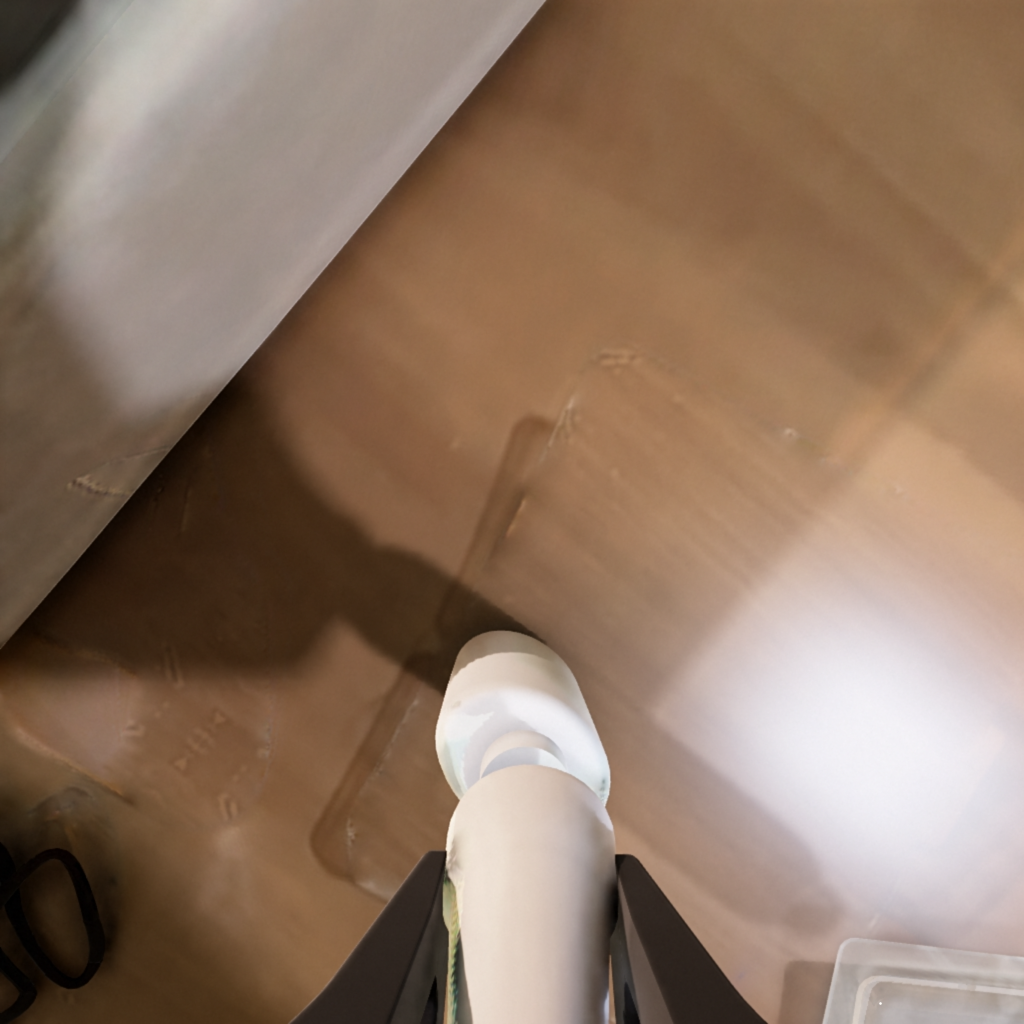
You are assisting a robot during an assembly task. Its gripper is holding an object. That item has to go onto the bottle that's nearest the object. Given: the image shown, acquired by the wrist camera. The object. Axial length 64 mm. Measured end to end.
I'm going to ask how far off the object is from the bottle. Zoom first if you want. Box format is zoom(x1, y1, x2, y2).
zoom(290, 544, 770, 1024)
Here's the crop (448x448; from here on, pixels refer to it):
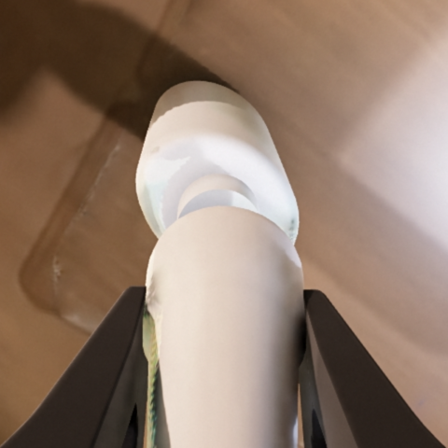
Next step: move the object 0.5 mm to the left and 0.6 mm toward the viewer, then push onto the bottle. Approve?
No. That move goes the wrong way. Swing the object's tail end 4° to the right and 9° toward the viewer, pivoting on its leading end. Move the object 0.5 mm to the left and 0.6 mm away from the viewer. Then push it straight on.
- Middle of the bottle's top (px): [219, 230]
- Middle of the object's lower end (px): [225, 271]
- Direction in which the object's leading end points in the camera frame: [0.05, -0.21, 0.98]
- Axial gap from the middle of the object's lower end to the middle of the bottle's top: 16.4 mm
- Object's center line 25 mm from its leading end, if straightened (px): [233, 373]
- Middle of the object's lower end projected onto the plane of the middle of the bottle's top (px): [221, 227]
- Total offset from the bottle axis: 0.8 mm
